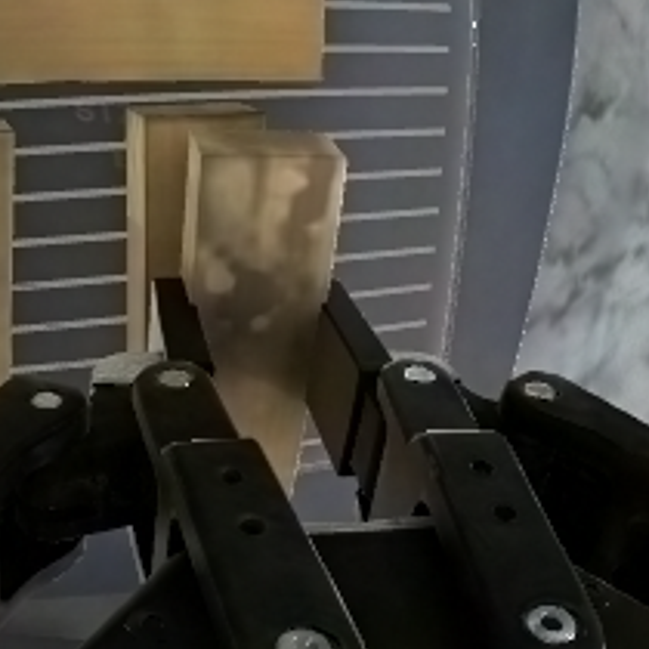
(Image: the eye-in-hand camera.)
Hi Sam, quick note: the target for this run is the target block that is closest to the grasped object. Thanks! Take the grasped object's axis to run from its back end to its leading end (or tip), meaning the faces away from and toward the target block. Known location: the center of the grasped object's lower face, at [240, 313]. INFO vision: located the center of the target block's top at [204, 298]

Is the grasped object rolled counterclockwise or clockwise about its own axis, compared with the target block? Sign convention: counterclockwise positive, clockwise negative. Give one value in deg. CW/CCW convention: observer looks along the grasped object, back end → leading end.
-1

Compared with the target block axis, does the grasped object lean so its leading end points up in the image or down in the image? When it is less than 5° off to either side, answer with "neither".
Up

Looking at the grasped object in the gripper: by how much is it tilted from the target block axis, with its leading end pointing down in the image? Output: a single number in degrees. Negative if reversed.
-8

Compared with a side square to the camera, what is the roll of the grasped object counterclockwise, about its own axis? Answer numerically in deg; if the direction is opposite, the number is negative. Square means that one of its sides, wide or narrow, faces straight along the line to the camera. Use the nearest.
-23

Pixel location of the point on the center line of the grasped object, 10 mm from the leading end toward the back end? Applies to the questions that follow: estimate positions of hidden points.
[249, 339]

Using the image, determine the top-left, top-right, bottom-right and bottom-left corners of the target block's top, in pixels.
[142, 115], [268, 110], [252, 450], [141, 466]

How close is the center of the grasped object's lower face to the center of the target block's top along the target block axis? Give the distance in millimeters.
9.3 mm

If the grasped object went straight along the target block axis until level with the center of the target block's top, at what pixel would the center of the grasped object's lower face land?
[224, 297]

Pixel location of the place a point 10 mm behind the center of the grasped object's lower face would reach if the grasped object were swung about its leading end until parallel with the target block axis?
[259, 332]
